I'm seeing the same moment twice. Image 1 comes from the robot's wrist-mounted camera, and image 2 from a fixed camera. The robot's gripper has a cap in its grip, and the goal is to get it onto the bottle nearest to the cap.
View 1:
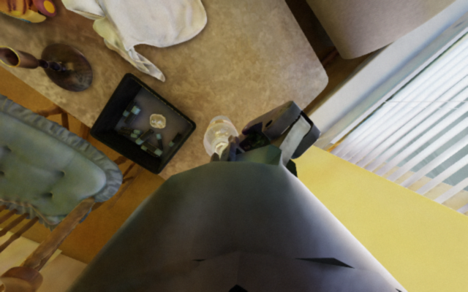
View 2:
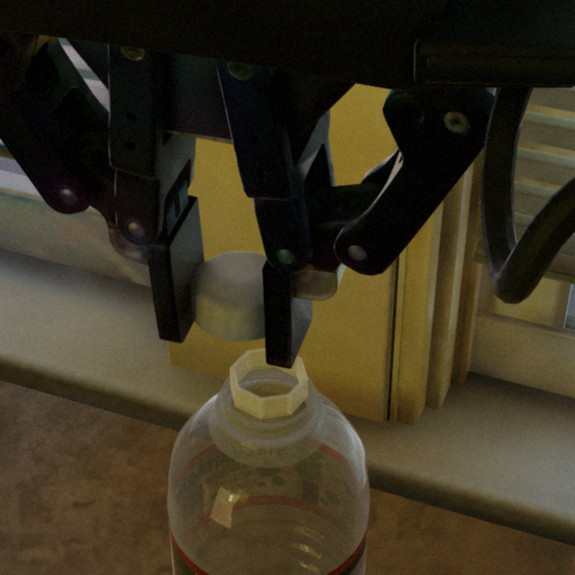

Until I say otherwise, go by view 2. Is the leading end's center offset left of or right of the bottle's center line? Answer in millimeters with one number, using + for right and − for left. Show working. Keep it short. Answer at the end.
Leading end at (241, 308), bottle at (268, 373)
Gap along the axis ≈ 19.2 mm
Pushed straight on, it lands at (242, 358)
Its miss has a component of 25.9 px left
Scale that way ≈ 3.45 px/mm
Offset = 25.9 / 3.45 = 7.5 mm
So: -7.5
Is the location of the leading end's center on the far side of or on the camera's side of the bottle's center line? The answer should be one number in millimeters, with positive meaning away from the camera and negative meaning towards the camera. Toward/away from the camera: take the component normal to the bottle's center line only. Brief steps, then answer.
View 2: leading end at (241, 308), bottle at (268, 373)
View 1: leading end at (229, 153), bottle at (222, 151)
Let g be the gap along the axis, d the offset away from view 2's camera, and s the offset to the right in view 2
s ≈ -7.5 mm
In view 2 it looks 18.2 mm out along the axis: 0.72 g + 0.7 d + 0.01 s = 18.2
In view 1 it looks 9.0 mm across the axis (right is positive): 0.9 d - 0.43 s = 9.0
Solving: g = 19.1 mm, d = 6.4 mm
So: 6.4
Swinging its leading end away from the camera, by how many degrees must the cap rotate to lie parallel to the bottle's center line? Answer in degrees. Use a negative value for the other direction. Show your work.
If it were straight, the cap would be seen about 49° from end-on
It's seen about 49° from end-on
Its tail end leans 49 - 49 = 0°
So: 0
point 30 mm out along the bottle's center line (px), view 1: (223, 160)
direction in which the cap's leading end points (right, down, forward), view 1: [-0.11, -0.33, 0.94]
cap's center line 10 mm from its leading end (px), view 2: (241, 281)
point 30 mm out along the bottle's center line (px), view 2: (268, 294)
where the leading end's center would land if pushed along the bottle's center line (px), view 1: (228, 148)
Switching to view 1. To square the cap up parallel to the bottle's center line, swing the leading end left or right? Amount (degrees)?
0°
